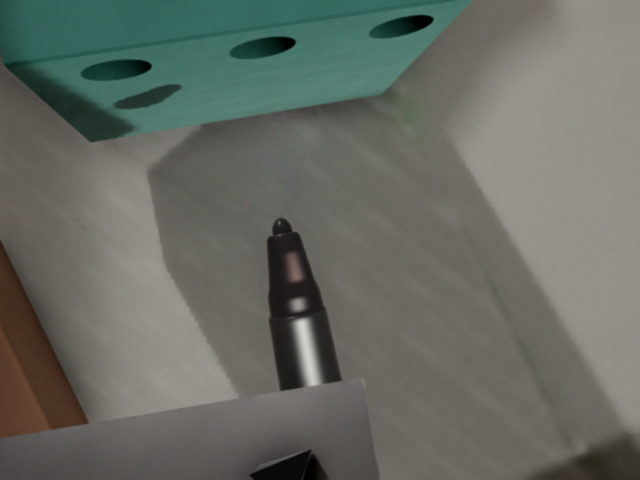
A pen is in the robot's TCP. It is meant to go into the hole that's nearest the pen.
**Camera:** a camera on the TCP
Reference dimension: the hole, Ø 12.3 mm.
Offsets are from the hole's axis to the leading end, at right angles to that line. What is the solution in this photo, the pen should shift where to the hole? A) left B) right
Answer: B
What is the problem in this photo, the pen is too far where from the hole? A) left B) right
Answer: A
